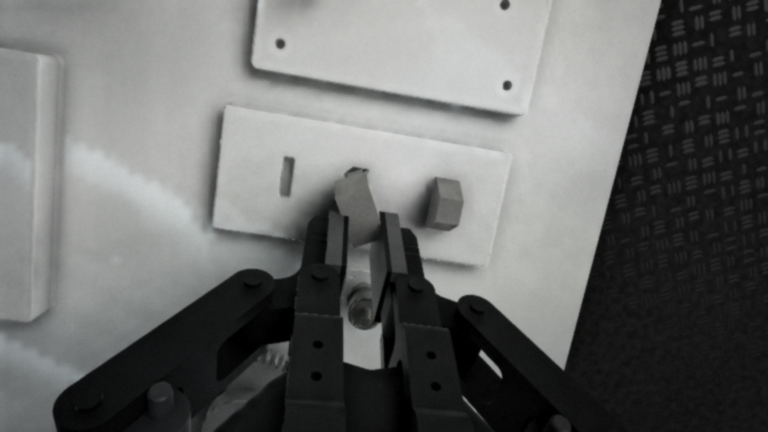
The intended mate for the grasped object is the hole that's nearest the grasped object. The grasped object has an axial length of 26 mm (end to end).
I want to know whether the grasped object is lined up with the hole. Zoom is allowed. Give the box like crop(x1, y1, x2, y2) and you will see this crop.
crop(310, 140, 410, 240)
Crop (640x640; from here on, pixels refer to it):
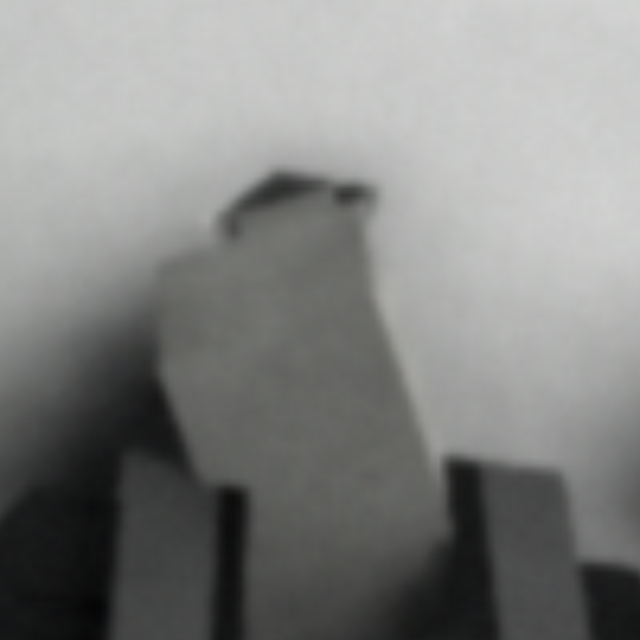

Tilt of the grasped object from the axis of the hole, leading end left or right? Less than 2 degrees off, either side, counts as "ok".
ok

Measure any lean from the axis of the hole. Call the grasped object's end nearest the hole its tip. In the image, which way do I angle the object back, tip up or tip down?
Tip down

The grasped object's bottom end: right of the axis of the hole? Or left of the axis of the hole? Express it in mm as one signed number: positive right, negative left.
2.2

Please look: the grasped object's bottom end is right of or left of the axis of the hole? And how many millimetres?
right, 2.2 mm

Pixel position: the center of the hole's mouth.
(273, 319)

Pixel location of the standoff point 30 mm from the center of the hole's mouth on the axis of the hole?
(278, 407)

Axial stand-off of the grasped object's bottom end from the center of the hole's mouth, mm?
Hard to tell from nearly end-on: probably 0 to 11 mm. A look from the side would settle it.

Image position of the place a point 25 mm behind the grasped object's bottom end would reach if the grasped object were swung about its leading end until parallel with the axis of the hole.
(318, 397)

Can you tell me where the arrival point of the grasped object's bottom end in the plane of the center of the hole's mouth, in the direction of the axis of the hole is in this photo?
(307, 312)

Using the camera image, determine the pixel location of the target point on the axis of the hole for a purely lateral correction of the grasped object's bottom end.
(274, 332)
